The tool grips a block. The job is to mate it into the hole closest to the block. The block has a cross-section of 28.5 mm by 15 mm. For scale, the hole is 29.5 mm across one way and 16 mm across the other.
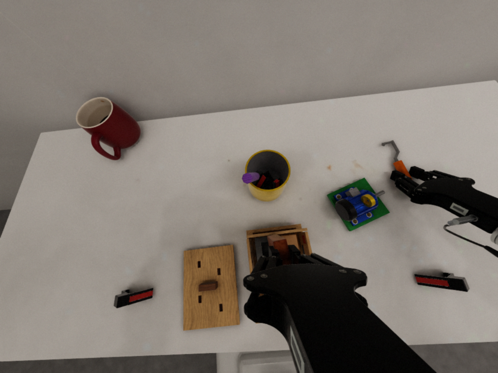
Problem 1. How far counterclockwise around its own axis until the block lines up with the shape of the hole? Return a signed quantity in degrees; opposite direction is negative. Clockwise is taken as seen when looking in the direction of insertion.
-4
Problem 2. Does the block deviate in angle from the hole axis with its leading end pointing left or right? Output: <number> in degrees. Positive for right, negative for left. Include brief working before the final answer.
Leading end at (274, 245)
50 mm back along its center line: (281, 252)
If it were straight, that would be at (277, 247)
The difference has a component of 3.6 px right
At about 0.89 px/mm, that's 3.6 / 0.89 = 4.0 mm
Its rear end leans asin(4.0 / 50) = 5° that way, so its leading end points left
Final answer: -5
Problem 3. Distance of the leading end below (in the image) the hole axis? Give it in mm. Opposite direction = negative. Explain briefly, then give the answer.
Leading end at (274, 245), hole at (267, 252)
Gap along the axis ≈ 7.9 mm
Pushed straight in, it lands at (273, 244)
Its miss has a component of 7.6 px toward the top of the picture
Scale that way ≈ 0.72 px/mm
Offset = 7.6 / 0.72 = 10.6 mm
Final answer: -10.6
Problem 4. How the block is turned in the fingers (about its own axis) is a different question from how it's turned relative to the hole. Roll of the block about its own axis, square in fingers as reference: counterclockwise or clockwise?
Counterclockwise
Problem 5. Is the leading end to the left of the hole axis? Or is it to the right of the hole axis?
Right
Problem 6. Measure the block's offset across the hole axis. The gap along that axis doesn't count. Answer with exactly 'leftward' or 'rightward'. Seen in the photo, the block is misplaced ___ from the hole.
rightward
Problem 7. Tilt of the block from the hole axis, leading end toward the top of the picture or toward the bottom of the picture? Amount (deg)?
Up, 6°
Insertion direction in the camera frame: [0.07, 0.30, 0.95]
